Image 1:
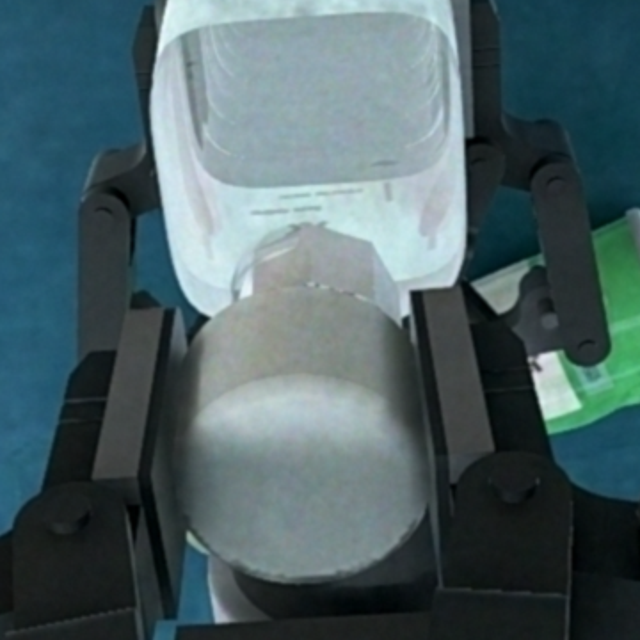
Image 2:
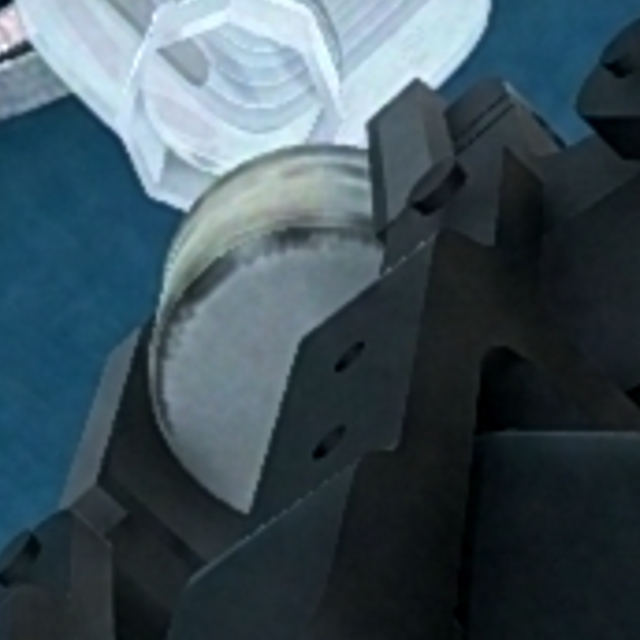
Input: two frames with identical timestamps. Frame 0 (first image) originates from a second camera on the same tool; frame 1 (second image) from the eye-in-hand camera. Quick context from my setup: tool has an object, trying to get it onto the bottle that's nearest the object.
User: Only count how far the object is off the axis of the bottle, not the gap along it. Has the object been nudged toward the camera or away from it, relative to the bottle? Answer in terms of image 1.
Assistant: Toward it
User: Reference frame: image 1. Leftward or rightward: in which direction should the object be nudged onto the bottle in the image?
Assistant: Rightward
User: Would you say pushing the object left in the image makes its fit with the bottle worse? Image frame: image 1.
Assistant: Yes
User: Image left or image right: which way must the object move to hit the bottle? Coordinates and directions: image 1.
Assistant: Image right
